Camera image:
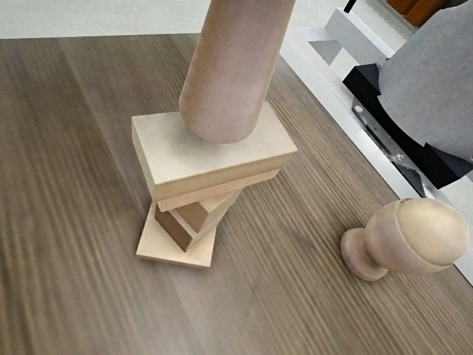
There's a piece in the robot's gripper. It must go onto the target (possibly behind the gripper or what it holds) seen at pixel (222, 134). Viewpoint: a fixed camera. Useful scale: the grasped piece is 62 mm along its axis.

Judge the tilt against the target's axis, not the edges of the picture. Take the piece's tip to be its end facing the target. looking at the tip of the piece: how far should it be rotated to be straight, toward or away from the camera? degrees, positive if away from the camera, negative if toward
-11°
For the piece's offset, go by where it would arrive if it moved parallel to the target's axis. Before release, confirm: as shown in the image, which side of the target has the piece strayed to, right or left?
Left
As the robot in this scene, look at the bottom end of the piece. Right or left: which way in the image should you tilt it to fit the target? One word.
left
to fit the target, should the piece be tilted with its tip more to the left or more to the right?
left
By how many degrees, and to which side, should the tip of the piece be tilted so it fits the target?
4° to the left
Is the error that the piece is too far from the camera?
No
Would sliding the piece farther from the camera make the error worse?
No
